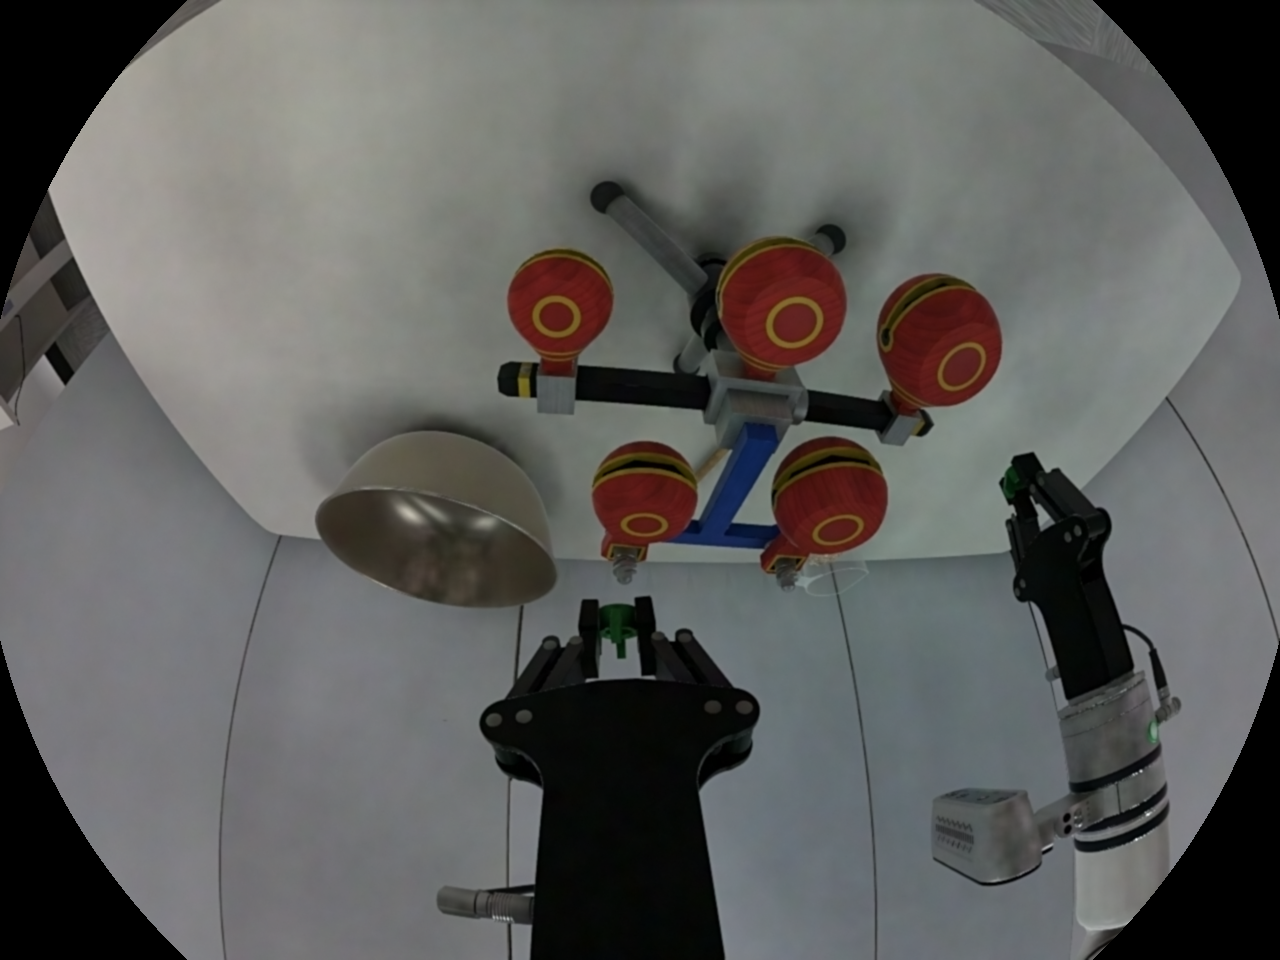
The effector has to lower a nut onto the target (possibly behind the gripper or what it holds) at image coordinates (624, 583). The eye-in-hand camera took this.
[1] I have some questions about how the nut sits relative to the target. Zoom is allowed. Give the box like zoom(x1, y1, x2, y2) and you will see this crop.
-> zoom(560, 570, 660, 670)
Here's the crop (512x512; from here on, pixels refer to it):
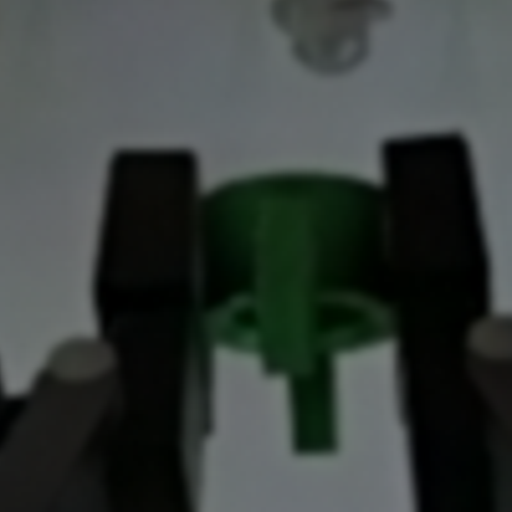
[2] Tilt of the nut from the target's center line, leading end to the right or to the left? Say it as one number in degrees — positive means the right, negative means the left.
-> -2
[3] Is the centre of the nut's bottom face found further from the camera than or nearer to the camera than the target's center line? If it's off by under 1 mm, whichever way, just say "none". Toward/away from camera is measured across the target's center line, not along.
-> none
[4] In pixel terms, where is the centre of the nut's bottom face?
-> [297, 205]
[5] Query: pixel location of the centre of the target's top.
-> [330, 66]
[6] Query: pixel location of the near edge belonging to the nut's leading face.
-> [296, 167]
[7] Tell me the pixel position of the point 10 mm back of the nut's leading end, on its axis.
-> [300, 316]
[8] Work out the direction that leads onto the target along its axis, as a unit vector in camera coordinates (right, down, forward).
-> [-0.01, -0.80, 0.59]
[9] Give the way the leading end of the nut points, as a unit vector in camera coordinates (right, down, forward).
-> [-0.04, -0.80, 0.60]
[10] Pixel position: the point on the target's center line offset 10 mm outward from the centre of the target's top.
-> [330, 172]
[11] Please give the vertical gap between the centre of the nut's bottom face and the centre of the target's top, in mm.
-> 13
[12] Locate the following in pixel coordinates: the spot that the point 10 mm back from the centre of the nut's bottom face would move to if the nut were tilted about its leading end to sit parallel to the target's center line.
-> [296, 316]
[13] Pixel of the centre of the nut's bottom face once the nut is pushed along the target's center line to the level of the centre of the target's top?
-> [298, 66]
